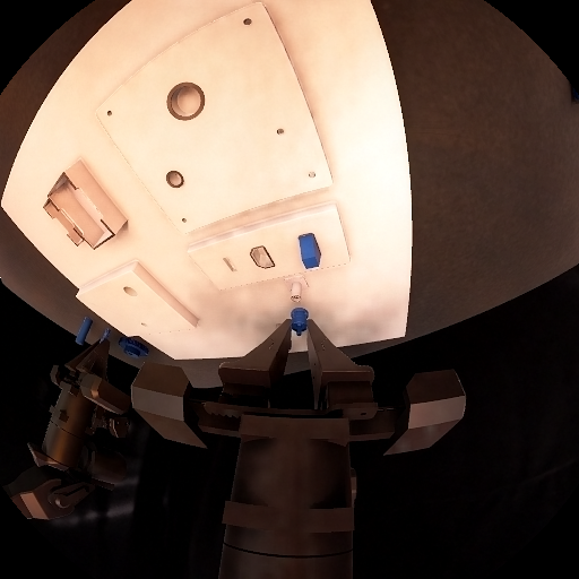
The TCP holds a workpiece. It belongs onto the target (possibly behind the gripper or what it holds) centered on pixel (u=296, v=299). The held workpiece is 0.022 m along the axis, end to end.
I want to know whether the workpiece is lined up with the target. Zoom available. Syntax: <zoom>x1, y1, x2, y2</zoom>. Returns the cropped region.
<zoom>240, 250, 360, 370</zoom>
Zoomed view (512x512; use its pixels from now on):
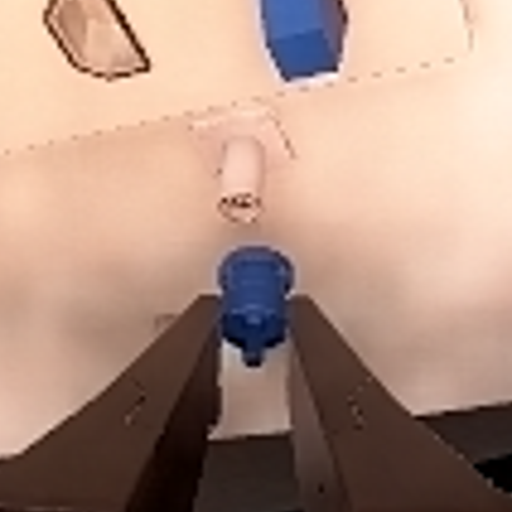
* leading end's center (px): (256, 269)
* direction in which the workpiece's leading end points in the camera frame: [0.06, -0.69, 0.72]
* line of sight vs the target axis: 54°
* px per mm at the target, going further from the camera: 3.0
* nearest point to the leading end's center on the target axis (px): (238, 258)
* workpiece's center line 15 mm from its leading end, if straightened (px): (254, 338)
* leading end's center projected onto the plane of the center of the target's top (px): (257, 221)

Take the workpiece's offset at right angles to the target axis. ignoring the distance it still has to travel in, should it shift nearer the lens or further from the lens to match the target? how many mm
nearer the lens, 3.9 mm

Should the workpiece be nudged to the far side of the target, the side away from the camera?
No

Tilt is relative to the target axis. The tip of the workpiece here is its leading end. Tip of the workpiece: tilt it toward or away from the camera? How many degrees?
Toward, 8°

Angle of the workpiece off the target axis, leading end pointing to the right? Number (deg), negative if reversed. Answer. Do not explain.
0

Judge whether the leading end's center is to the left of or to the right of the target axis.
right

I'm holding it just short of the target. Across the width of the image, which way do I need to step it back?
To the left.
